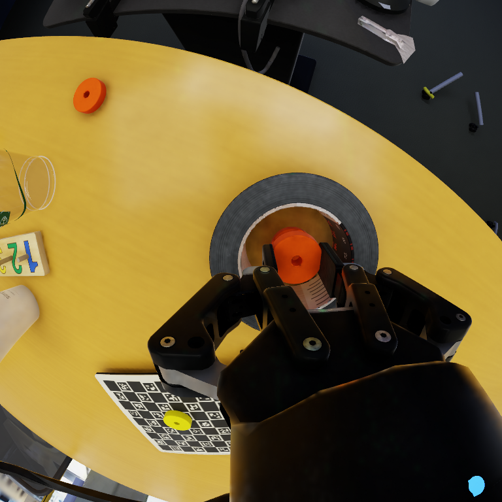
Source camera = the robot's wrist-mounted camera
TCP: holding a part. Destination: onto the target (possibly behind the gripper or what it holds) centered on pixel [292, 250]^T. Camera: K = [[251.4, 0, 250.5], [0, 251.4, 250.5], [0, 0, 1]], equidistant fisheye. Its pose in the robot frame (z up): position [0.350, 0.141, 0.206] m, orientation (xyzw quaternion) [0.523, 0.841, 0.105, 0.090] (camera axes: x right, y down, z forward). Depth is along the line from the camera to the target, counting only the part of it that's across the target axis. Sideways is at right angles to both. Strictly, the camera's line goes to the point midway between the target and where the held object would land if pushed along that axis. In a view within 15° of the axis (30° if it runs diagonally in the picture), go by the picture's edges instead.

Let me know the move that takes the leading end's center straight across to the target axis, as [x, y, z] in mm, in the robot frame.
[3.1, 4.1, 0.0]
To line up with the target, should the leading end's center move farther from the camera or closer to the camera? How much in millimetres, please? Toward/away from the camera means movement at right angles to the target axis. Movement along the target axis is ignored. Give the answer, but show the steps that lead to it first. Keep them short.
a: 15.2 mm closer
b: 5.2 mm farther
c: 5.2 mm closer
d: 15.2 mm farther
Leading end at (294, 254), target at (292, 250)
Gap along the axis ≈ 28.0 mm
Pushed straight on, it lands at (290, 244)
Its miss has a component of 6.2 px closer to the camera
Scale that way ≈ 1.19 px/mm
Offset = 6.2 / 1.19 = 5.2 mm
Answer: b
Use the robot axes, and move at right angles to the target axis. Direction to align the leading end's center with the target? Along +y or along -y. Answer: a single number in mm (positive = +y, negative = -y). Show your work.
Move right ≈ 0.2 mm, along [-0.78, 0.63, 0.00]
Move farther from the camera ≈ 5.2 mm, along [0.63, 0.78, 0.00]
y: 0.2 × 0.63 + 5.2 × 0.78 = 4.2 mm
Answer: +4.2
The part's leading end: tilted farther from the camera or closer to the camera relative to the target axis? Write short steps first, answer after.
Leading end at (294, 254)
10 mm back along its center line: (296, 261)
If it were straight, that would be at (296, 259)
The difference has a component of 2.2 px farther from the camera
At about 1.43 px/mm, that's 2.2 / 1.43 = 1.5 mm
Its rear end leans asin(1.5 / 10) = 9° that way, so its leading end points closer to the camera
Answer: closer
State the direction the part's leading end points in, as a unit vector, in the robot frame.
[-0.11, -0.11, -0.99]
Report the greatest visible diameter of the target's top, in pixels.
44
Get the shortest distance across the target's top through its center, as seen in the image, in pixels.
42
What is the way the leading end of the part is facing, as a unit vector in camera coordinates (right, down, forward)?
[-0.01, -0.41, 0.91]
